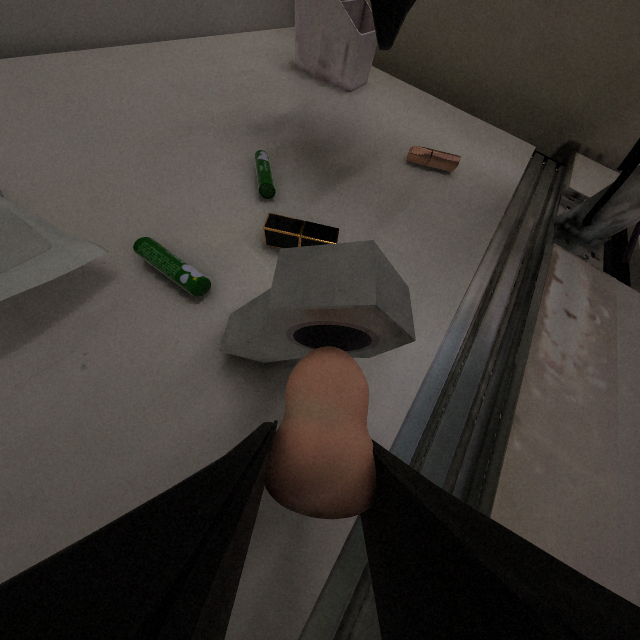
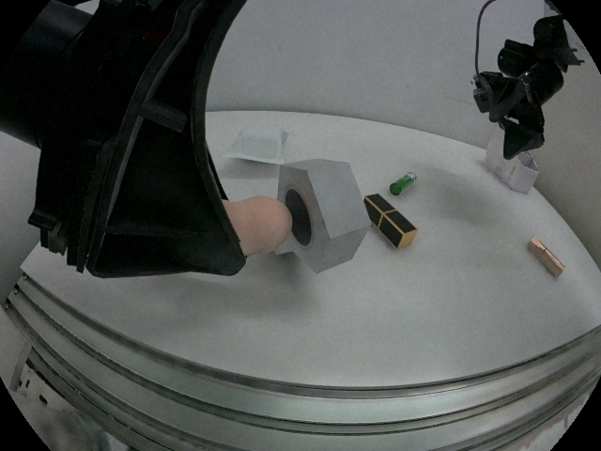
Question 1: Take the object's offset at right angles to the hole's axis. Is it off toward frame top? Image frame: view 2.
Yes

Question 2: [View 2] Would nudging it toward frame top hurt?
Yes

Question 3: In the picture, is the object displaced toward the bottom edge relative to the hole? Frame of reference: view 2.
No
